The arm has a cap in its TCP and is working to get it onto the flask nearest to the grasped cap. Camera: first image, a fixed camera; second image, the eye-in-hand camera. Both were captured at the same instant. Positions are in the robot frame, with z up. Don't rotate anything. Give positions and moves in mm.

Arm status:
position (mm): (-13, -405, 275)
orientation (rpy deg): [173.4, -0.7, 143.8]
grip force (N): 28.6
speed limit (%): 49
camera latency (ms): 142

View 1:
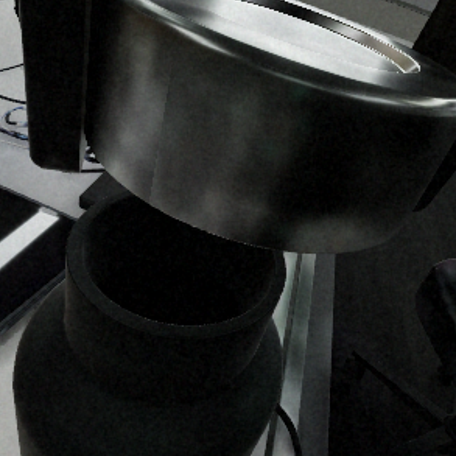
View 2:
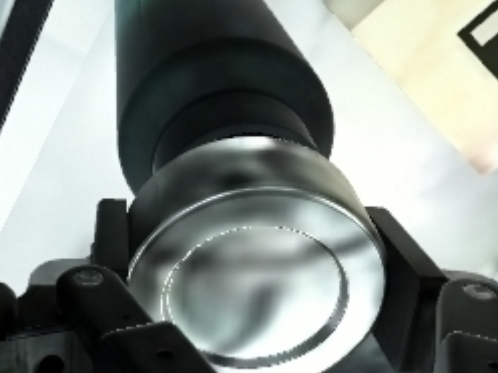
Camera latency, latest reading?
142 ms
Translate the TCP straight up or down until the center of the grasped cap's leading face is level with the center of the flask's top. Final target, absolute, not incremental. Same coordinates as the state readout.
(-13, -405, 244)
